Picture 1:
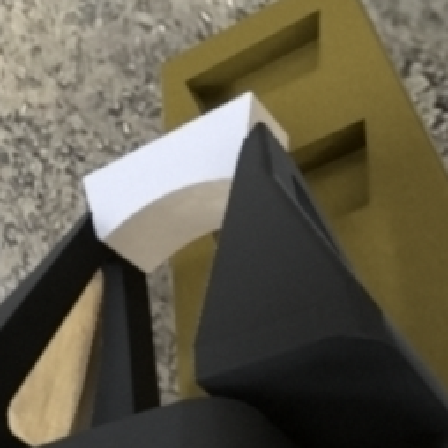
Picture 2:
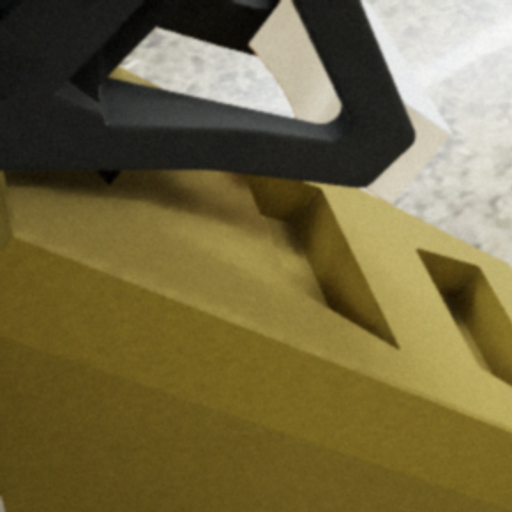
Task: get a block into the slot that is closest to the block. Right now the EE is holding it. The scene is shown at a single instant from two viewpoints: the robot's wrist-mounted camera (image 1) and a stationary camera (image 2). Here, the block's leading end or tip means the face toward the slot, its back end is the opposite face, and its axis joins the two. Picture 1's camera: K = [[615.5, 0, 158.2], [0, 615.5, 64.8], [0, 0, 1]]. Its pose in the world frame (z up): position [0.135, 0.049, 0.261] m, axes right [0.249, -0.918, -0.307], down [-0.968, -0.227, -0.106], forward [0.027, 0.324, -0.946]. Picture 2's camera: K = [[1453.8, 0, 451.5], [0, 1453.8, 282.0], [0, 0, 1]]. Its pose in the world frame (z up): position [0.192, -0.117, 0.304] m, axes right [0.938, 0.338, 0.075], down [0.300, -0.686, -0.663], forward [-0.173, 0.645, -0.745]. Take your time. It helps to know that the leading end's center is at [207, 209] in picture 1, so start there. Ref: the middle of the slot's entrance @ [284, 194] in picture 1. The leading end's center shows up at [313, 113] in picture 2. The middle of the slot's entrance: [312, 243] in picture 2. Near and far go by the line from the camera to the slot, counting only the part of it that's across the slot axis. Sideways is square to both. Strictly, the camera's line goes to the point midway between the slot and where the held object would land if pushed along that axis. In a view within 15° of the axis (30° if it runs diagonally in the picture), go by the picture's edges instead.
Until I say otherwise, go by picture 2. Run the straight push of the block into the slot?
Not yet. Shift the block 16.0 mm right and 4.4 mm toward the camera. Then slide it straight in.
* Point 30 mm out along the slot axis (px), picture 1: [225, 130]
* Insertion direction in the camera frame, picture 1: [0.57, 0.62, 0.54]
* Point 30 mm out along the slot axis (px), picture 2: [408, 130]
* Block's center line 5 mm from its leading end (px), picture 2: [328, 94]
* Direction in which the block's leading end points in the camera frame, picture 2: [-0.63, 0.71, 0.32]
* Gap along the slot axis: 19.2 mm
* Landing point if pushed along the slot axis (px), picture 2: [254, 185]
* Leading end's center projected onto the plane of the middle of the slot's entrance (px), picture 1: [247, 246]
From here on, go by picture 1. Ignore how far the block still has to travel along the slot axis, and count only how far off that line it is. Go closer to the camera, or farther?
Farther.
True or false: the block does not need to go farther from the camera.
False
